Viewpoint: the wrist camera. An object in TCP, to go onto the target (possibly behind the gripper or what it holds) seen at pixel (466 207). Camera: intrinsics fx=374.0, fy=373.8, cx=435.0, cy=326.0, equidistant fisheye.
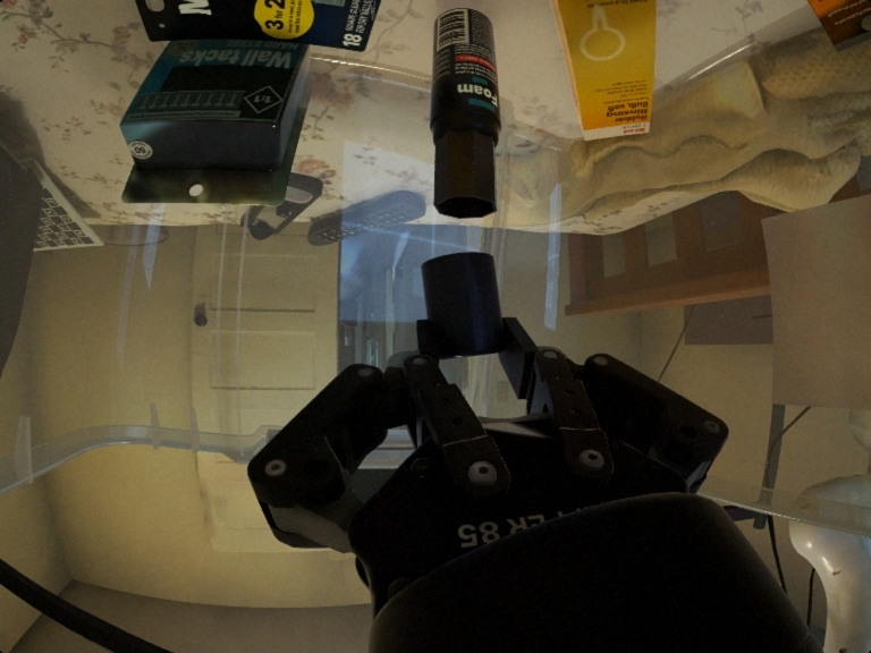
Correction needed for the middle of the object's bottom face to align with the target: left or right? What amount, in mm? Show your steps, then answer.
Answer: Leading end at (457, 262), target at (466, 207)
Gap along the axis ≈ 22.1 mm
Pushed straight on, it lands at (457, 218)
Its miss has a component of 8.4 px left
Scale that way ≈ 2.16 px/mm
Offset = 8.4 / 2.16 = 3.9 mm
Answer: right, 3.9 mm
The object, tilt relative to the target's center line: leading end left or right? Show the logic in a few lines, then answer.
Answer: Leading end at (457, 262)
30 mm back along its center line: (465, 326)
If it were straight, that would be at (456, 326)
The difference has a component of 9.0 px right
At about 2.18 px/mm, that's 9.0 / 2.18 = 4.1 mm
Its tail end leans asin(4.1 / 30) = 8° that way, so its leading end points left
Answer: left
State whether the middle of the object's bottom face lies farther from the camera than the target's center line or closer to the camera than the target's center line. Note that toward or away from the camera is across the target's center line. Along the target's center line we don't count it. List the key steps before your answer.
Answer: Leading end at (457, 262), target at (466, 207)
Gap along the axis ≈ 22.1 mm
Pushed straight on, it lands at (457, 218)
Its miss has a component of 10.7 px farther from the camera
Scale that way ≈ 0.76 px/mm
Offset = 10.7 / 0.76 = 14.1 mm
Answer: farther
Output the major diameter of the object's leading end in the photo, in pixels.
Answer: 74 px
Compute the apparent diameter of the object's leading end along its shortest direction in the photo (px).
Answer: 18 px
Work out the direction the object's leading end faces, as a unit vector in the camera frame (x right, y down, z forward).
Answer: [-0.12, -0.99, 0.08]
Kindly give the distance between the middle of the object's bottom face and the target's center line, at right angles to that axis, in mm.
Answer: 14.6 mm
